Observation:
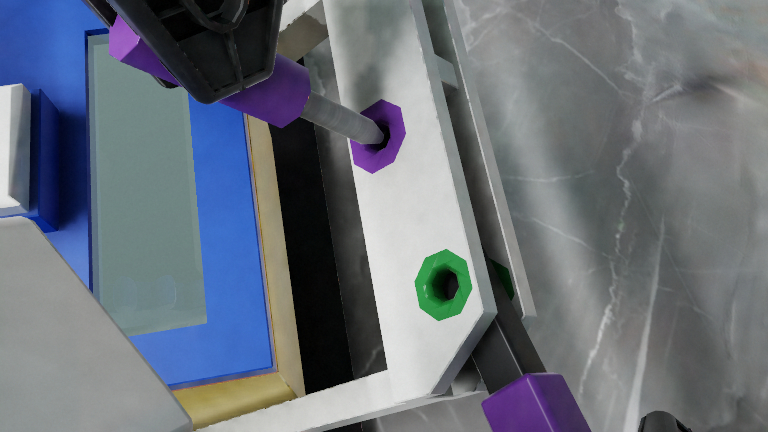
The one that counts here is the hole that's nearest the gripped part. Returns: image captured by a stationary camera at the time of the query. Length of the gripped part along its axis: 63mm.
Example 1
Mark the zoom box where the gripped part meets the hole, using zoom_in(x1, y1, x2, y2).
zoom_in(280, 40, 430, 190)
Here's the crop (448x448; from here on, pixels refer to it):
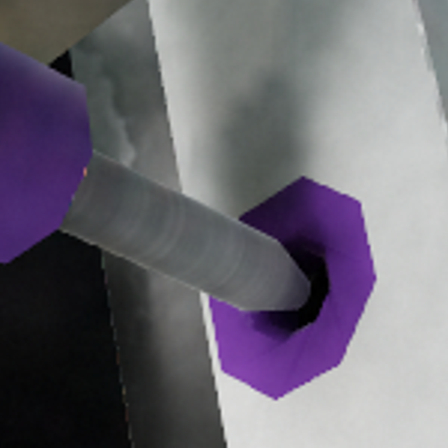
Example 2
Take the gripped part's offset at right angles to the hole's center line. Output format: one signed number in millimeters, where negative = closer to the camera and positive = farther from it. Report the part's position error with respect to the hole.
-2.6
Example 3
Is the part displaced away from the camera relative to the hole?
No
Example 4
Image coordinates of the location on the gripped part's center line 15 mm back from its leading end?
[164, 230]
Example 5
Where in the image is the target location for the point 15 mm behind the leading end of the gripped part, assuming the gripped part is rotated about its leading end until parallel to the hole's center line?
[163, 243]
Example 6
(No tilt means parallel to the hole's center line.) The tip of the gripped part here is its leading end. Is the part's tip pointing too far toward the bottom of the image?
Yes
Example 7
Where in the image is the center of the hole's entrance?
[289, 287]
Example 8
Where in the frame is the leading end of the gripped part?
[300, 294]
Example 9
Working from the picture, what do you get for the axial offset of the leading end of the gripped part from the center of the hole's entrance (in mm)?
1.1
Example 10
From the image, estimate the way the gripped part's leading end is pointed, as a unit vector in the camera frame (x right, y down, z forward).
[0.65, 0.22, 0.72]
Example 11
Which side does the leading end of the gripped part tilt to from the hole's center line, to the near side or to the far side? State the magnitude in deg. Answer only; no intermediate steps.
1 degree to the near side
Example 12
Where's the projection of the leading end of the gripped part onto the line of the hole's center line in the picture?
[279, 284]
